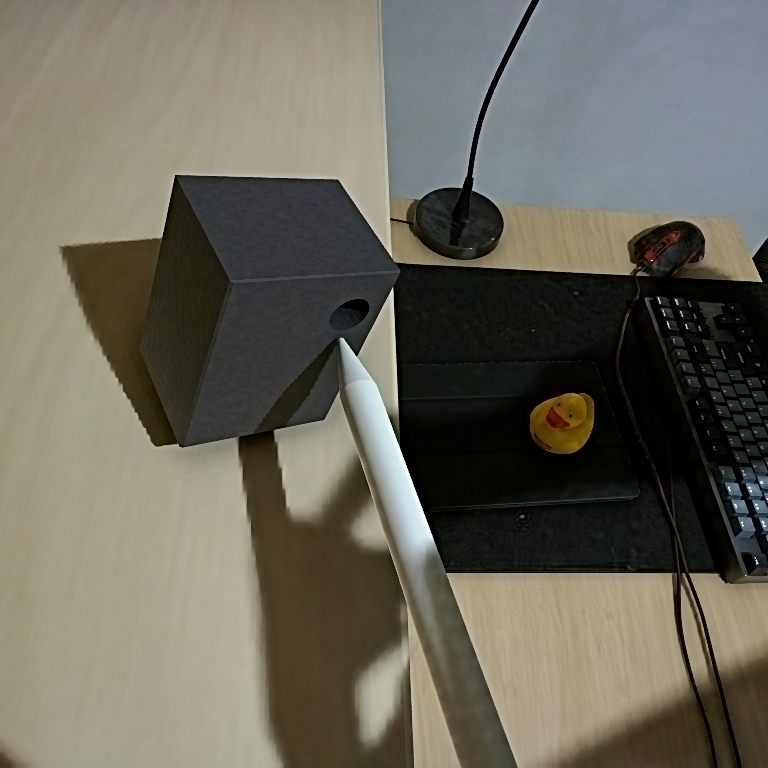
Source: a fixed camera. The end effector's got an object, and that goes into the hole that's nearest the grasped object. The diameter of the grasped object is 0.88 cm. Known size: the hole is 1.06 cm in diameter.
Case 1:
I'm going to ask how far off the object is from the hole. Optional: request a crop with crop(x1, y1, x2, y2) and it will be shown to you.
crop(260, 220, 450, 410)
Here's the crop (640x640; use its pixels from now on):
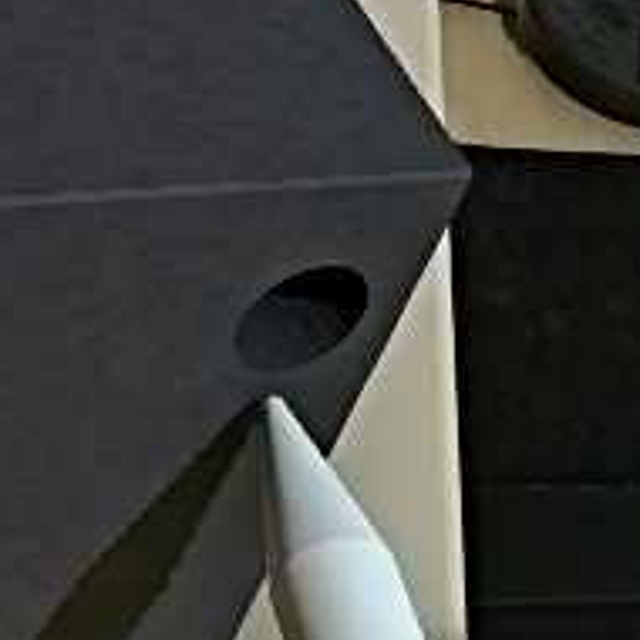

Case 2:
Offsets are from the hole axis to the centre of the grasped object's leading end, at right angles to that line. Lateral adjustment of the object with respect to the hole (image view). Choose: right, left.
Right

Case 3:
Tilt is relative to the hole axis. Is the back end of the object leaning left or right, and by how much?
Left, 8.5°

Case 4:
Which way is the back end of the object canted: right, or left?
It's canted left.

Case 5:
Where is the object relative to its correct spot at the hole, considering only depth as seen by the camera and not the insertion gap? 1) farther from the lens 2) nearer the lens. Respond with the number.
1

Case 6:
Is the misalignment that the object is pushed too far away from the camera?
Yes

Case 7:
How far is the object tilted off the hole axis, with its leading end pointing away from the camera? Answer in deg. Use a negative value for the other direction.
8.9

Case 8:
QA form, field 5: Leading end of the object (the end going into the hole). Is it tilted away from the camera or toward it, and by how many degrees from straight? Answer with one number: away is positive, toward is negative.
8.9°
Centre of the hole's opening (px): (301, 320)
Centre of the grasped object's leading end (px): (269, 401)
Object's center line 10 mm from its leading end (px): (305, 504)
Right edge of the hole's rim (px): (366, 281)
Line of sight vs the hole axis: 56.2 degrees
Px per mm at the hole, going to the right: 14.2
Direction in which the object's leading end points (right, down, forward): [-0.29, -0.75, 0.59]
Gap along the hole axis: 1.0 mm
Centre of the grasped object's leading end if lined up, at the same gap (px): (308, 330)
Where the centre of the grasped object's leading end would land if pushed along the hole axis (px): (263, 390)
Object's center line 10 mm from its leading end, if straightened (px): (331, 505)
